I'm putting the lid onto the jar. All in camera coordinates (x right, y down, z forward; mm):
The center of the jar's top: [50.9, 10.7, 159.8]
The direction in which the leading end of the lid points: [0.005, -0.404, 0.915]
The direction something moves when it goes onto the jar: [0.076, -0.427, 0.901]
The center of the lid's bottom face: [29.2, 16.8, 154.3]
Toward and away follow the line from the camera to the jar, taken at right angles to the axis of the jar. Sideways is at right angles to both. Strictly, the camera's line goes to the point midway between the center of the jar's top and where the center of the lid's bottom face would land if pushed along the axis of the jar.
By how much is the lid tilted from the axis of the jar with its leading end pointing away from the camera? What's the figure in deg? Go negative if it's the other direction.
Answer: 0
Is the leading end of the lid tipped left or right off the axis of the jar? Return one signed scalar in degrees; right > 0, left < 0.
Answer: -4
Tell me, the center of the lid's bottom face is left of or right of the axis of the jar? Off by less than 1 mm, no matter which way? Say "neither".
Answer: left
